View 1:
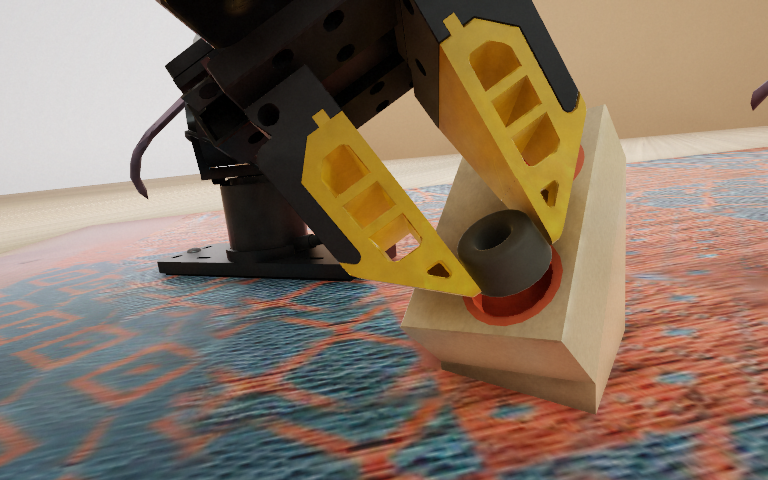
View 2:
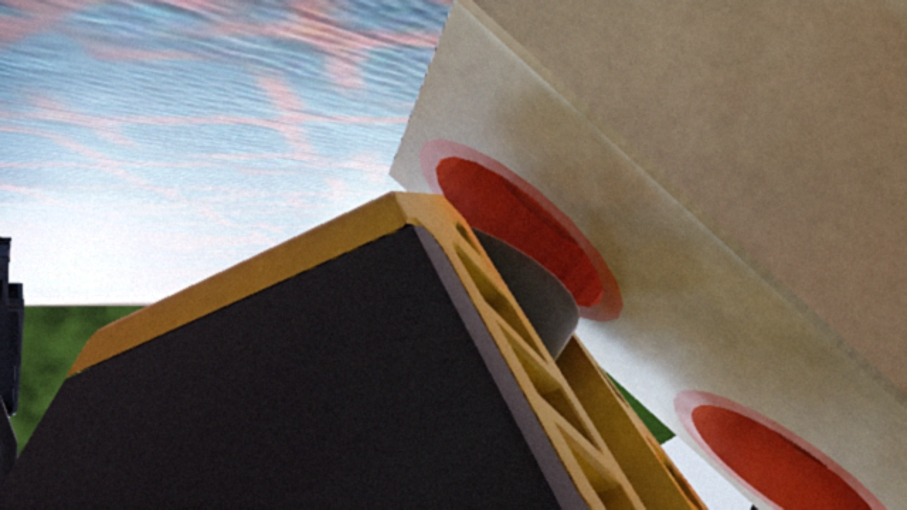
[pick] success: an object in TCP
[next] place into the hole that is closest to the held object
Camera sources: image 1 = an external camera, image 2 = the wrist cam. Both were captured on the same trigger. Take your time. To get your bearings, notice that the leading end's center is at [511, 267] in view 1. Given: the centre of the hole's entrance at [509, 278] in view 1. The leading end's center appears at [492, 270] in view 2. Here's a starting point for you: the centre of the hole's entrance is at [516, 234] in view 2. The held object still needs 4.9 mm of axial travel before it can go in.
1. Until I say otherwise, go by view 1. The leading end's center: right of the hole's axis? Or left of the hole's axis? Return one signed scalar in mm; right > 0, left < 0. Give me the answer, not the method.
2.6

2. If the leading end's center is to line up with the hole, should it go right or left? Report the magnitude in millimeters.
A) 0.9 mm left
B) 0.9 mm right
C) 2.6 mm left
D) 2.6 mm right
C

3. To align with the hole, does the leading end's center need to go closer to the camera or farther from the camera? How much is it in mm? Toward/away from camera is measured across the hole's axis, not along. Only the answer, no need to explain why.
farther, 1.2 mm

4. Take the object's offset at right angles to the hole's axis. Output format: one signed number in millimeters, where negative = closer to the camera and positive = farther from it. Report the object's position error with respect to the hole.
-1.2

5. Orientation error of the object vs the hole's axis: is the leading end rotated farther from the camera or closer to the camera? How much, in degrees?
closer, 11°

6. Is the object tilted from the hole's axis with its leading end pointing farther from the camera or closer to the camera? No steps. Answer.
closer
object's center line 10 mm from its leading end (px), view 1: [497, 243]
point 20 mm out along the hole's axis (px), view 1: [480, 242]
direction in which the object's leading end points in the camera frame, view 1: [0.54, 0.72, 0.43]
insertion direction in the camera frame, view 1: [0.58, 0.57, 0.58]
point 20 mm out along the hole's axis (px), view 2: [412, 352]
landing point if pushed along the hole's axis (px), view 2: [516, 243]
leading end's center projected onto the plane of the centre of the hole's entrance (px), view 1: [517, 275]

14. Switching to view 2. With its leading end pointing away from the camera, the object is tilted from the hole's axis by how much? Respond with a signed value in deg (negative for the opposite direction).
3

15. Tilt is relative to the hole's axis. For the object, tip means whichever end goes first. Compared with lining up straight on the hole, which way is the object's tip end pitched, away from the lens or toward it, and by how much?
Away from the lens, 3°
